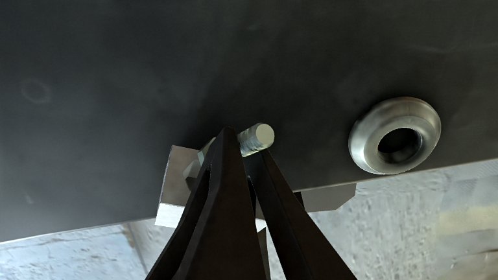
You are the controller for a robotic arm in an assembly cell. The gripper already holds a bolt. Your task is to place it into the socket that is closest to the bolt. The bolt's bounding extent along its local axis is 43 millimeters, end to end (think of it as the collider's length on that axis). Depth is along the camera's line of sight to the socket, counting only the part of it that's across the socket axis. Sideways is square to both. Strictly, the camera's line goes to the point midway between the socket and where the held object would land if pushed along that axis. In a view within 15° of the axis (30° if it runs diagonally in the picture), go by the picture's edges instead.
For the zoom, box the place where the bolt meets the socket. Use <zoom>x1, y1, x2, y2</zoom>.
<zoom>110, 50, 290, 230</zoom>
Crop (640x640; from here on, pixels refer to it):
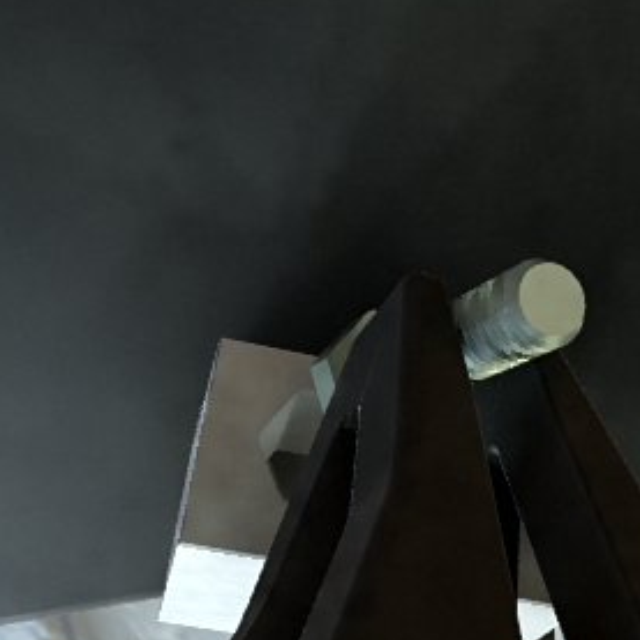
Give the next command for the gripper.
Swing the bolt's back end 14° left and 5° to the far side, pivoting on its leading end. Shift the bolt 1.4 mm left and 3.9 mm to the near side. Then guide it straight in.
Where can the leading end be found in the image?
[370, 386]
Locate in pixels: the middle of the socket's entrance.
[325, 449]
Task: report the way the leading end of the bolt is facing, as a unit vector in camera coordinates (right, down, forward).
[-0.45, 0.22, 0.86]
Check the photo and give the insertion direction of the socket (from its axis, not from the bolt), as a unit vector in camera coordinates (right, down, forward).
[-0.27, 0.42, 0.87]
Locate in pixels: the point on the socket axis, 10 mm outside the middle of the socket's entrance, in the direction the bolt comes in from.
[340, 420]
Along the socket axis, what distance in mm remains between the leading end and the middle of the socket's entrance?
13.8 mm
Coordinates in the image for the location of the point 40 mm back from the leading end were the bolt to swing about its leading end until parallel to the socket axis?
[457, 222]
